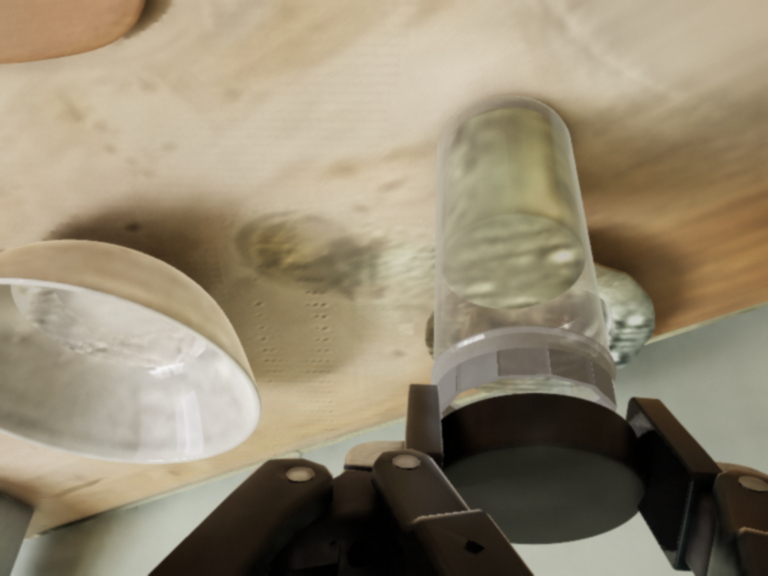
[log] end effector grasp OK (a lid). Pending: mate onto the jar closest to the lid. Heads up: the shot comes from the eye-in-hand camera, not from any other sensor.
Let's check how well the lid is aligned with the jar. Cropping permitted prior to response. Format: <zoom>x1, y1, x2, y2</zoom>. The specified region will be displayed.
<zoom>310, 196, 690, 576</zoom>
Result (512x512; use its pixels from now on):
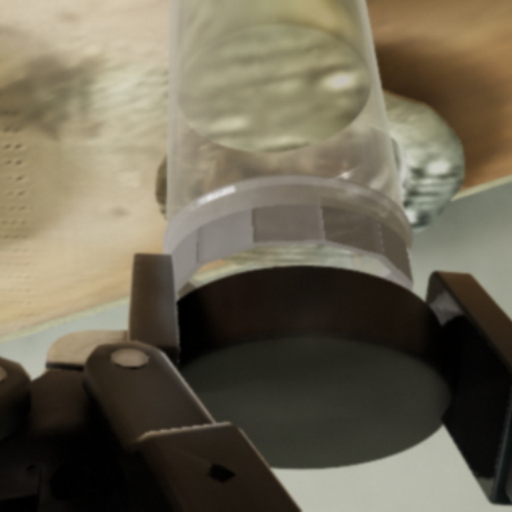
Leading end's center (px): (294, 344)
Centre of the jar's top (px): (289, 303)
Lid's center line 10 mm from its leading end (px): (298, 396)
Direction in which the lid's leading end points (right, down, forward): [0.07, -0.73, 0.68]
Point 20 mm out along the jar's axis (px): (300, 409)
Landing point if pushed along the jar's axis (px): (290, 305)
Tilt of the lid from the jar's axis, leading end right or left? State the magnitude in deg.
Right, 1 deg
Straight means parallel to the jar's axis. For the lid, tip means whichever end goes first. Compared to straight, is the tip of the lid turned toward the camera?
No
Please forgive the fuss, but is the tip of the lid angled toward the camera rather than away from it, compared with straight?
No
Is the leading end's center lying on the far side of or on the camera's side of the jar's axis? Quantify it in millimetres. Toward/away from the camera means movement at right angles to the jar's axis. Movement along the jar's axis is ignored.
Far side, 0.7 mm
